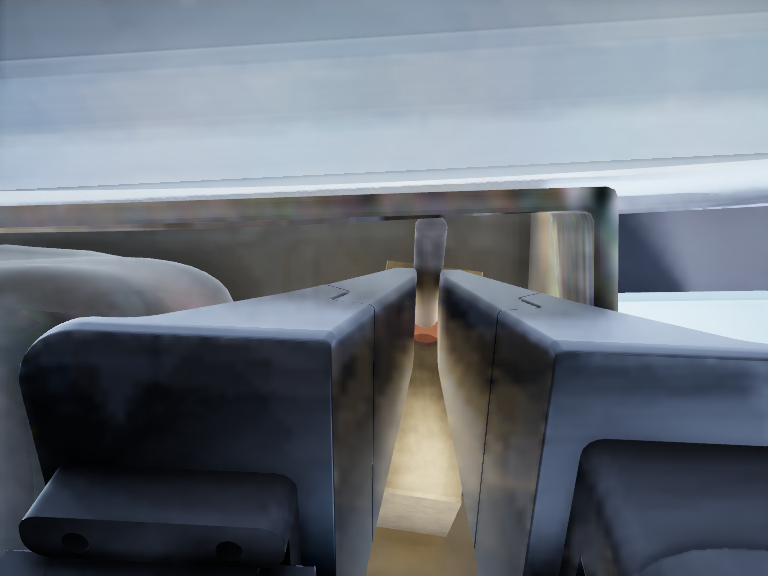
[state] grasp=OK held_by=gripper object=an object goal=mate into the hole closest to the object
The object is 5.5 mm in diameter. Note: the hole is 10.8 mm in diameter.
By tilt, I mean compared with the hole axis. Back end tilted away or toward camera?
away
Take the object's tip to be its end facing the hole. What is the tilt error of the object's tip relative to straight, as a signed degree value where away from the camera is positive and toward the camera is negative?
-4°
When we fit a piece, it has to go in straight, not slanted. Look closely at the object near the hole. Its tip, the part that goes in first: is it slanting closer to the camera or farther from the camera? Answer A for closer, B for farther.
A
